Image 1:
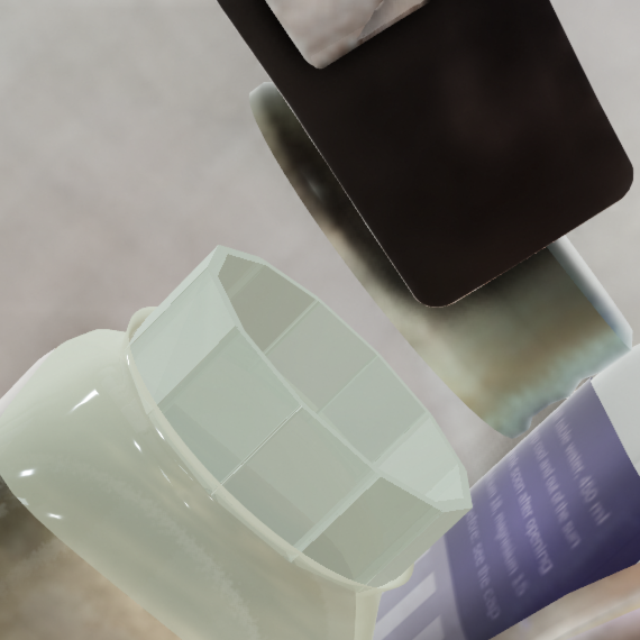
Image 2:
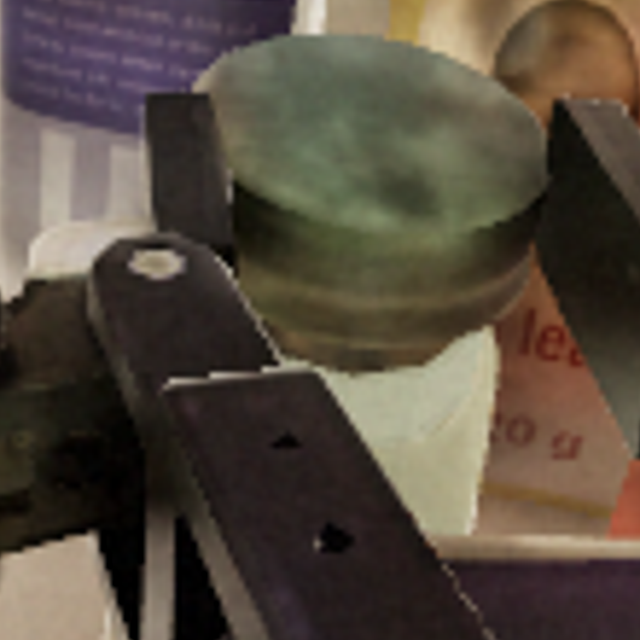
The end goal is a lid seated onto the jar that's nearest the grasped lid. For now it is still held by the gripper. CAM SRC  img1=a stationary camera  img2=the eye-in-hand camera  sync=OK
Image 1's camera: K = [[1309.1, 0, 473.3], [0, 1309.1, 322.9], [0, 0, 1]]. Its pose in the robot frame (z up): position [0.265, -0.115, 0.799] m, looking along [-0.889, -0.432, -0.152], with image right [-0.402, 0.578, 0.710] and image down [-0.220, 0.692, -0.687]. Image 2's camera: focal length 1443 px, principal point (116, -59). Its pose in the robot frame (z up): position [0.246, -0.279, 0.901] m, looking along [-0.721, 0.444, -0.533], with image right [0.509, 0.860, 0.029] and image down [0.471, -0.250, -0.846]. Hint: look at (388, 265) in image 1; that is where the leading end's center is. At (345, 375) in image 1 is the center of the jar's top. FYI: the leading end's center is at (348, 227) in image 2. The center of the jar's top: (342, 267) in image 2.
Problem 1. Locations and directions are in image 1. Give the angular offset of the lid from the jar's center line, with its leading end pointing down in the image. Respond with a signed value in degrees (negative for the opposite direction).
-8

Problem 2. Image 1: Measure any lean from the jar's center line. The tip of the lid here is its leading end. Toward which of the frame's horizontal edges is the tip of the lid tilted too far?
Toward the top edge

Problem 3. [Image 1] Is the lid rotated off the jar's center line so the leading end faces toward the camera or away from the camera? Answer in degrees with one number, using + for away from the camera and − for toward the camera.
-1

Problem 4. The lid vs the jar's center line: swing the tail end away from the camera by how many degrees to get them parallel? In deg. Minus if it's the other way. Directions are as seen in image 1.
-1

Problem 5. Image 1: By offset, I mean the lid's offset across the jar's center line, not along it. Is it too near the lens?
Yes

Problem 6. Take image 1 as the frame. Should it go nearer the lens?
No
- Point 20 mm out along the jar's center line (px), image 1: (477, 246)
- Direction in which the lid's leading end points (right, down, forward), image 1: [-0.80, 0.59, 0.12]
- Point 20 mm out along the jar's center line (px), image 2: (360, 150)
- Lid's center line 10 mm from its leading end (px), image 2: (359, 159)
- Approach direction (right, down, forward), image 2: [-0.03, 0.85, 0.53]
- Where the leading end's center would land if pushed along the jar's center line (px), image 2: (337, 296)
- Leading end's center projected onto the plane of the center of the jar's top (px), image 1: (308, 343)

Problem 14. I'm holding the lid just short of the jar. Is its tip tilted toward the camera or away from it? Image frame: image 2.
Toward the camera.

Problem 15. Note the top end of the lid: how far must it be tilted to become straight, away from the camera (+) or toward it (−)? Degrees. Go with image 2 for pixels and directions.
-8°
